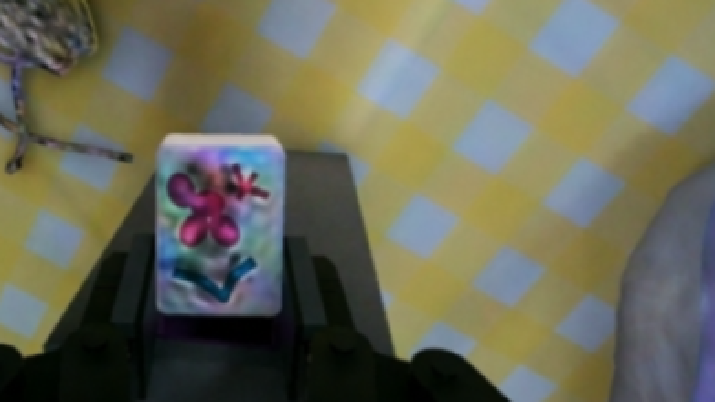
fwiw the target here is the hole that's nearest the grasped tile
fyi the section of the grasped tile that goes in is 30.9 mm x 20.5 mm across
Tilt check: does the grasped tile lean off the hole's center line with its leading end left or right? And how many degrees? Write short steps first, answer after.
Leading end at (218, 300)
30 mm back along its center line: (222, 189)
If it were straight, that would be at (224, 196)
The difference has a component of 2.5 px left
At about 4.07 px/mm, that's 2.5 / 4.07 = 0.6 mm
Its tail end leans asin(0.6 / 30) = 1° that way, so its leading end points right
Final answer: right, 1°

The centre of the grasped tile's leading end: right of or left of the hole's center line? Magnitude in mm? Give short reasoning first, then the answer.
Leading end at (218, 300), hole at (215, 314)
Gap along the axis ≈ 4.6 mm
Pushed straight in, it lands at (218, 315)
Its miss has a component of 2.3 px right
Scale that way ≈ 3.77 px/mm
Offset = 2.3 / 3.77 = 0.6 mm
Final answer: right, 0.6 mm

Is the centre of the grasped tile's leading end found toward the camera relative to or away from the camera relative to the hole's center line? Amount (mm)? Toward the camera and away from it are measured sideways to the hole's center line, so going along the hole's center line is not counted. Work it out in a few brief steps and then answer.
Leading end at (218, 300), hole at (215, 314)
Gap along the axis ≈ 4.6 mm
Pushed straight in, it lands at (218, 315)
Its miss has a component of 0.5 px toward the camera
Scale that way ≈ 2.21 px/mm
Offset = 0.5 / 2.21 = 0.2 mm
Final answer: toward, 0.2 mm

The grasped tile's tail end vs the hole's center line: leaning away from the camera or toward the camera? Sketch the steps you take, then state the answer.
If it were straight, the grasped tile would be seen about 56° from end-on
It's seen about 66° from end-on
Its tail end leans 66 - 56 = 10° away from the camera, so its leading end points toward the camera
Final answer: away

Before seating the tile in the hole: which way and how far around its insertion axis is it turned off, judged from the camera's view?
counterclockwise 7°

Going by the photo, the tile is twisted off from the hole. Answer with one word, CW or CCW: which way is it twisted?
CCW

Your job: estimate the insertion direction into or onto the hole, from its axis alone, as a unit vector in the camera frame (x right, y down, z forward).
[-0.06, 0.92, 0.40]

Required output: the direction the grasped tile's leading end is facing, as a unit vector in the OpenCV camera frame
[-0.04, 0.97, 0.24]

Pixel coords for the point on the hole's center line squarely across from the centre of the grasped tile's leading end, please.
(216, 300)
